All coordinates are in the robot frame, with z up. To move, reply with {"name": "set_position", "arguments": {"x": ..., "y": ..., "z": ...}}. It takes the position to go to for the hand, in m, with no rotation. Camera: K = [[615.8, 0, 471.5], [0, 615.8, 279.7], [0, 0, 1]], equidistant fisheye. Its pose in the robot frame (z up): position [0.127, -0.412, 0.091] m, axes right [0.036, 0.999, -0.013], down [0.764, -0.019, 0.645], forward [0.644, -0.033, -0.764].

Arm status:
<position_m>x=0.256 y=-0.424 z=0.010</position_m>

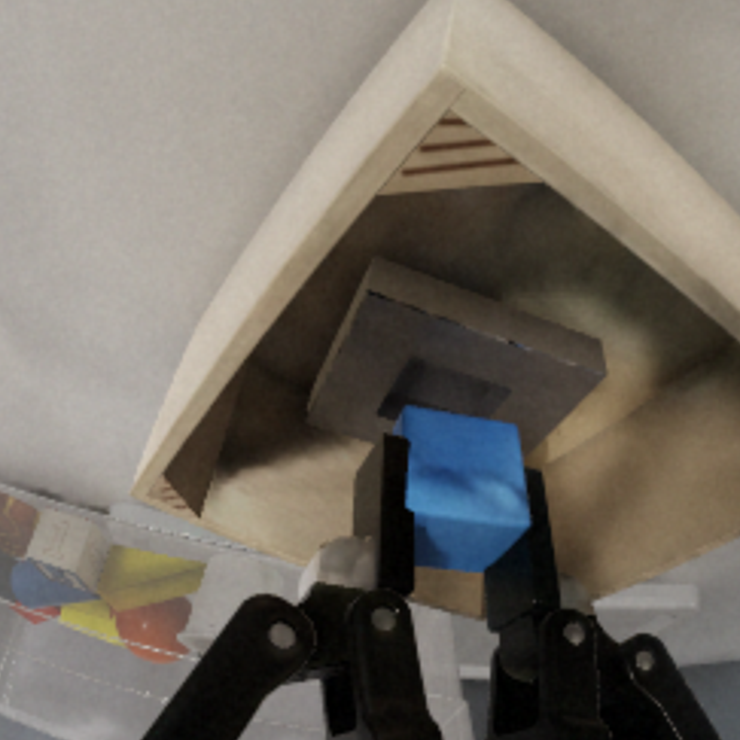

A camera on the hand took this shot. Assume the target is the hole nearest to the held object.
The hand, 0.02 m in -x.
{"name": "set_position", "arguments": {"x": 0.236, "y": -0.424, "z": 0.010}}
